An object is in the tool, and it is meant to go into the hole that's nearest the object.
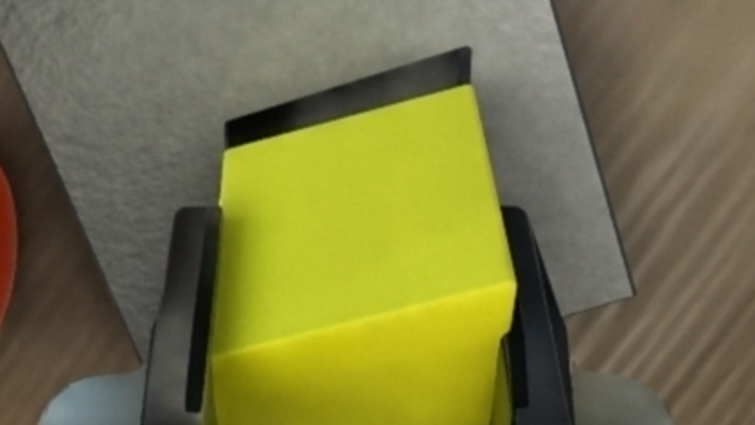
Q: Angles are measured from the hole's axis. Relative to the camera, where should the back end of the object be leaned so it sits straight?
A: Toward the camera
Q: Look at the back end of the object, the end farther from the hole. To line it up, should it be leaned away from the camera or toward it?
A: Toward it
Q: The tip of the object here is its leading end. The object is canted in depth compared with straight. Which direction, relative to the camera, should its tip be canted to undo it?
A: Away from the camera
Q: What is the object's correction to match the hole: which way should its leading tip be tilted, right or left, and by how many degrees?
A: Left, 2 degrees
